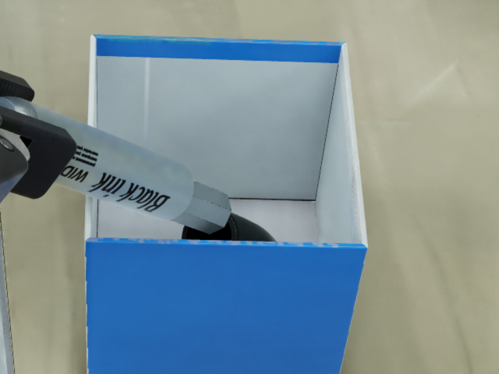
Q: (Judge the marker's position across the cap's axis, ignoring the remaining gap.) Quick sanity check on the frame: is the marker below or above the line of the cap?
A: Above

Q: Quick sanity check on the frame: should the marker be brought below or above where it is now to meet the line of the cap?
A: Below

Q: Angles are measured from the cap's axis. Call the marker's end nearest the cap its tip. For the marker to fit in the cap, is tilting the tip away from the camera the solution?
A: Yes

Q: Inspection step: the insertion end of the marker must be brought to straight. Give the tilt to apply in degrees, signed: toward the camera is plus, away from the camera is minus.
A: -6°

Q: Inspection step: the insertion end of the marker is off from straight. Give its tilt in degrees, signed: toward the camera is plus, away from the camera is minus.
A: 6°
